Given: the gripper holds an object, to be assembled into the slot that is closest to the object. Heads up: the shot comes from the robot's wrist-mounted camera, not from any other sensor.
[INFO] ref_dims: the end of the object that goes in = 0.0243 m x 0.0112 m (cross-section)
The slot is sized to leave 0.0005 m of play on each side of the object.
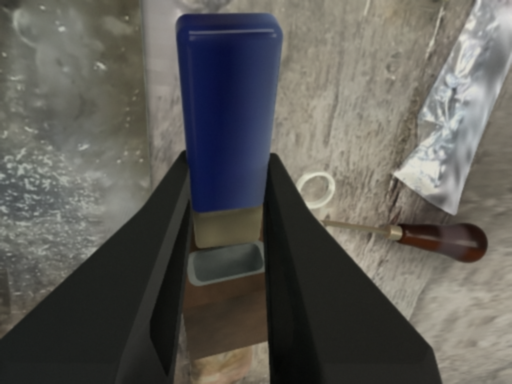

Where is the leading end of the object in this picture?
[226, 235]
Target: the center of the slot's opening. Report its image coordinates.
[228, 261]
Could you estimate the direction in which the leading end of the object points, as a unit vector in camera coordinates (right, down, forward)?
[-0.07, 0.69, 0.72]
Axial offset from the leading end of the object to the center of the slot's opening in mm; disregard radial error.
5.6 mm
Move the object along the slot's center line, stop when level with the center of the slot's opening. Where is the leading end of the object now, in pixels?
[226, 243]
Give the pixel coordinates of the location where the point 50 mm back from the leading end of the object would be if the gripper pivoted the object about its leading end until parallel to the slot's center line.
[228, 127]
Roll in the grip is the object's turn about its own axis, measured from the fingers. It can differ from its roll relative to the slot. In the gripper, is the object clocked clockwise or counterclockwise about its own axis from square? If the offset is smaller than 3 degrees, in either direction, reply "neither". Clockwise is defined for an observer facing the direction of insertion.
counterclockwise
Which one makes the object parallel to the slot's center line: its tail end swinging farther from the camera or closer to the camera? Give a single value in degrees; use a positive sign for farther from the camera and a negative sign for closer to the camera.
-0.8
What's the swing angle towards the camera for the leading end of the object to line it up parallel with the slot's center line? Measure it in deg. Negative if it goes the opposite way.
-0.8
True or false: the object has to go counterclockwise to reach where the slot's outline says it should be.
True.
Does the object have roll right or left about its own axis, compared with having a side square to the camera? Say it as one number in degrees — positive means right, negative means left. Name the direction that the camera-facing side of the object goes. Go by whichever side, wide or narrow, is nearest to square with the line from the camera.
10.7
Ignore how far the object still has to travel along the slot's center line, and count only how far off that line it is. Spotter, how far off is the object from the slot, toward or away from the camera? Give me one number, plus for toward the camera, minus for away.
-7.8 mm
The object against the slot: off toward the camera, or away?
away
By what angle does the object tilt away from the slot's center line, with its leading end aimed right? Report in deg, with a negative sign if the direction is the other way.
-0.6
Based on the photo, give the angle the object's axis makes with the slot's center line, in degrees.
1.0 degrees
